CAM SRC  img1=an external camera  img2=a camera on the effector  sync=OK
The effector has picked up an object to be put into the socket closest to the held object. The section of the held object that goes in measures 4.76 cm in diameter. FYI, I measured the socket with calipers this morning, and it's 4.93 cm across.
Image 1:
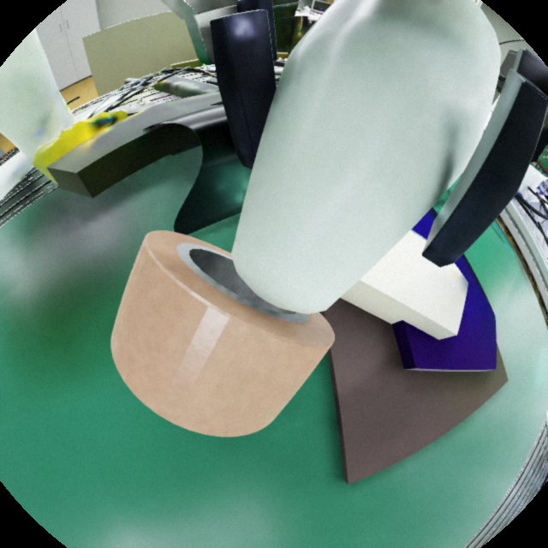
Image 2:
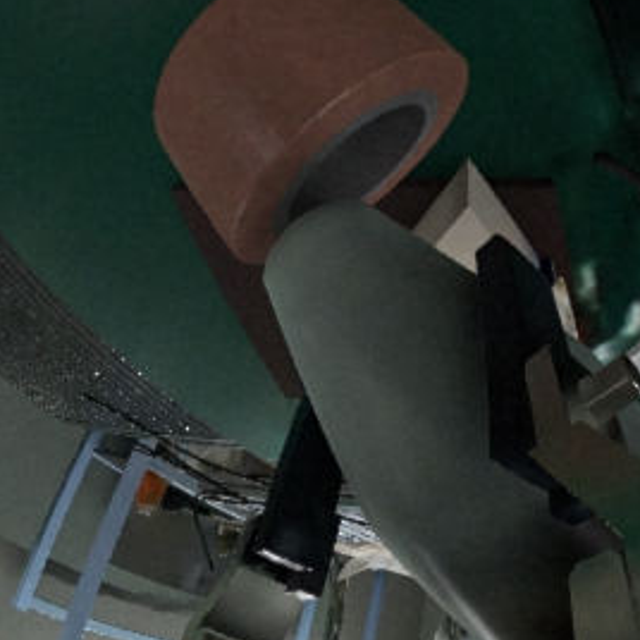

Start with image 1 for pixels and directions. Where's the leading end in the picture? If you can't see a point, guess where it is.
(268, 298)

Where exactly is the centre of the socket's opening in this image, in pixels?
(245, 278)

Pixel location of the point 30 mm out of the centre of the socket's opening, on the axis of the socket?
(282, 213)

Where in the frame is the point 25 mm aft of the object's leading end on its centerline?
(309, 229)

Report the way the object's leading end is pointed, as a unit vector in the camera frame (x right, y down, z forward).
[-0.51, 0.85, 0.15]

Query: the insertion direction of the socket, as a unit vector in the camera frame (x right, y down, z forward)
[-0.50, 0.86, 0.14]

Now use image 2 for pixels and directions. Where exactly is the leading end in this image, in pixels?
(300, 222)

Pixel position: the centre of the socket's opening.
(360, 169)

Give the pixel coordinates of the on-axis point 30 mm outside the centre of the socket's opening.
(430, 249)

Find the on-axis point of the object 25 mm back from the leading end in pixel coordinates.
(358, 296)

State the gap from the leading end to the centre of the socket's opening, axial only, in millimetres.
2.6

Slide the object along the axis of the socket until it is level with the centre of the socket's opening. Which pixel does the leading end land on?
(295, 215)

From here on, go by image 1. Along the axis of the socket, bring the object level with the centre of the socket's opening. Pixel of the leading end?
(264, 305)

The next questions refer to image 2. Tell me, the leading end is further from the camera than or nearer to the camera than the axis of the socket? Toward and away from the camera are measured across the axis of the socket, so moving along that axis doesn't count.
Nearer

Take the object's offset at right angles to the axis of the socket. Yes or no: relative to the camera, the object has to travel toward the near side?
No

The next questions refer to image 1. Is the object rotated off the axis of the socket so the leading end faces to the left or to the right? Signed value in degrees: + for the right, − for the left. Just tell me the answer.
-1

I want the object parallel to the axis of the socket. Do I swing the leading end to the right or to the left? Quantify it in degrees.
1 degree right
